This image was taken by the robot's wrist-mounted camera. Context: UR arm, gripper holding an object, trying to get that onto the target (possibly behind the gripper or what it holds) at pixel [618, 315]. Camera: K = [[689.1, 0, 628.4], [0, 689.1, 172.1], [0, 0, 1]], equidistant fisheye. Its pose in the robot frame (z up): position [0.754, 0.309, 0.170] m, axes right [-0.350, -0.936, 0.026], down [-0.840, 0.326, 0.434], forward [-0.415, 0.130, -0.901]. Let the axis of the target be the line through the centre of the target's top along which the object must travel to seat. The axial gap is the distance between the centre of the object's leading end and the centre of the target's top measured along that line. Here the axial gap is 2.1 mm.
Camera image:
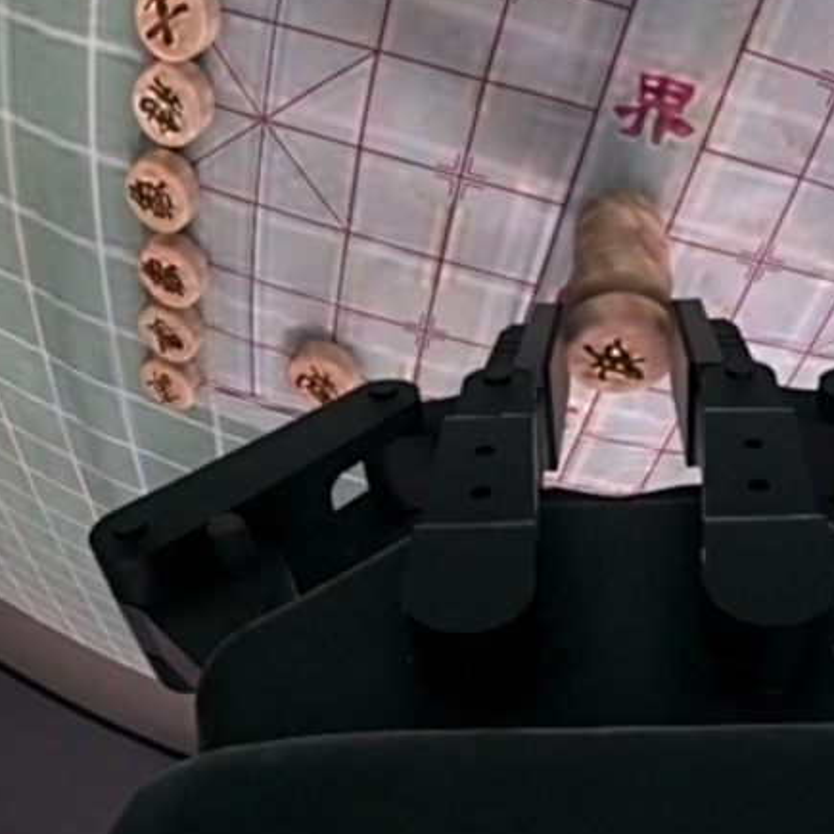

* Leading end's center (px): (618, 328)
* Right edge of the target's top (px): (672, 314)
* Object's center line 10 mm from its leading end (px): (619, 361)
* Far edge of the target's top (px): (619, 356)
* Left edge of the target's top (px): (564, 316)
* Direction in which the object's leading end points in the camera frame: [-0.03, -0.55, 0.83]
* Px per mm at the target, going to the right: 4.3
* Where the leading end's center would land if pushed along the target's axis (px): (618, 322)
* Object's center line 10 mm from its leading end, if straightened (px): (619, 357)

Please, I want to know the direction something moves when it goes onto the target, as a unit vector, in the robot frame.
[0.00, 0.00, -1.00]

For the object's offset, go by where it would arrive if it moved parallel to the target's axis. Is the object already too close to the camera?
No

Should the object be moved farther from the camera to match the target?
No

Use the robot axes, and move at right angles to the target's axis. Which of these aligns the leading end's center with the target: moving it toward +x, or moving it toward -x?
+x

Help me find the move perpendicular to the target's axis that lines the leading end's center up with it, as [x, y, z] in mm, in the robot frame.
[2.1, -0.8, 0.0]

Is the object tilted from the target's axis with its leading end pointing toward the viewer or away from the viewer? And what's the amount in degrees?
Toward, 8.0°

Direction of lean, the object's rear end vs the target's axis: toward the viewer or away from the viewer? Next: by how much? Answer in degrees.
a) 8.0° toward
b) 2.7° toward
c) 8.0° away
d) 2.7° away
c
